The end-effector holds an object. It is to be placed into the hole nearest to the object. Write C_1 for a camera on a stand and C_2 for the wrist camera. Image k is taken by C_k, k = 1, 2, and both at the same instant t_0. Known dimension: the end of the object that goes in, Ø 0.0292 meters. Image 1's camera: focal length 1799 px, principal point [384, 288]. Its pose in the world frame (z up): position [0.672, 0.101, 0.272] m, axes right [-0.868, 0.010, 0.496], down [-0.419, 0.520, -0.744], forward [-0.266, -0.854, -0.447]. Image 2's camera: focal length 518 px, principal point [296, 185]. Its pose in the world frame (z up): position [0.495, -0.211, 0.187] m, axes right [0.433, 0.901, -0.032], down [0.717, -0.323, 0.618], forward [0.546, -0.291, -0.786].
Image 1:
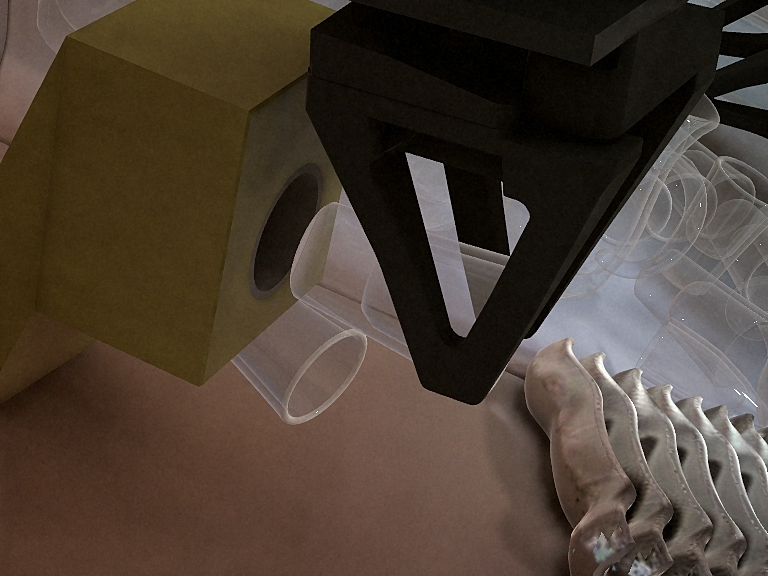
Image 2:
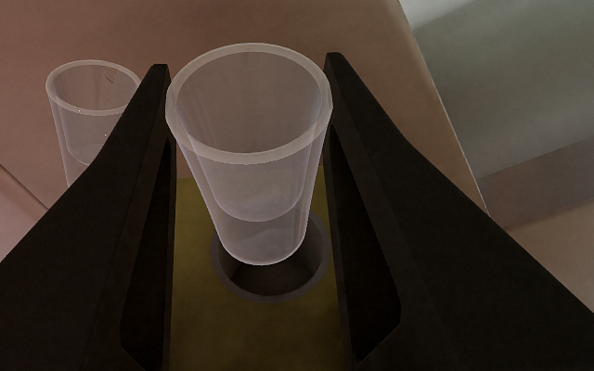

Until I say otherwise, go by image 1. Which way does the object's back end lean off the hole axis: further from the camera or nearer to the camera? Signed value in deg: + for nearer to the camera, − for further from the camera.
-1
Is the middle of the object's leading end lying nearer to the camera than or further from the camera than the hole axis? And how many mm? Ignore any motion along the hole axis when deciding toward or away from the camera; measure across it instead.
further, 3 mm
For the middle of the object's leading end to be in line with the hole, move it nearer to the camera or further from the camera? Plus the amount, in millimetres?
nearer, 3 mm
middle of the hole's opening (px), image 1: [286, 232]
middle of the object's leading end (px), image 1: [313, 248]
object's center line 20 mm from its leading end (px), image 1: [388, 281]
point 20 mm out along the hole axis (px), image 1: [361, 264]
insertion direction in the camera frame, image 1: [-0.88, -0.38, 0.27]
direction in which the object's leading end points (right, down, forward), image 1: [-0.89, -0.38, 0.25]
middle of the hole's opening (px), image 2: [270, 246]
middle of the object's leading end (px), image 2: [262, 227]
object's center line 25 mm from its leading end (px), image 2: [256, 173]
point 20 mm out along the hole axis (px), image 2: [269, 208]
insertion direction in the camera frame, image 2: [-0.02, 0.58, 0.81]
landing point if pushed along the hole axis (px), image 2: [263, 239]
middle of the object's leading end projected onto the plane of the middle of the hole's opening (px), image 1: [288, 238]
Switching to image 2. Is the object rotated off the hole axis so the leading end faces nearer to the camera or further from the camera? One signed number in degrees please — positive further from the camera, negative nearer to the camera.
0
